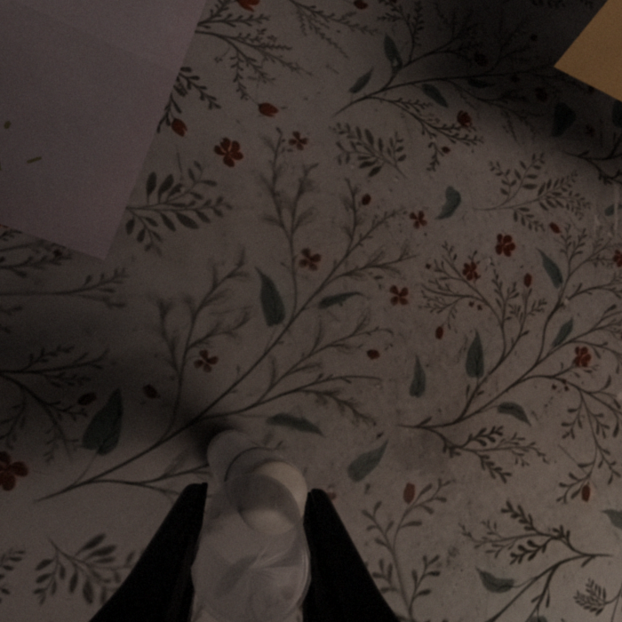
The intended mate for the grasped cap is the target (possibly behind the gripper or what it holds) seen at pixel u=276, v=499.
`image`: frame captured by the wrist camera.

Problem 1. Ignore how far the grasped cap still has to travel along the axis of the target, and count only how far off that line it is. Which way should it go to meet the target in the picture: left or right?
Right
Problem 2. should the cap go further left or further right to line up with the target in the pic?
further right
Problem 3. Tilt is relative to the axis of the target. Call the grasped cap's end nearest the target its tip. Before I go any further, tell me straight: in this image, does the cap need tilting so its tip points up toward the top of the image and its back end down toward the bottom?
No
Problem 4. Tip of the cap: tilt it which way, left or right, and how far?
13° to the left
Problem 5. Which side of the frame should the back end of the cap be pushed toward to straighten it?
Right
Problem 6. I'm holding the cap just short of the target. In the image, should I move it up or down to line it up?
up
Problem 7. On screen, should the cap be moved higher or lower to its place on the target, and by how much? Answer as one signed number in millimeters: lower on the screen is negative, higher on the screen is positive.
+2.0 mm
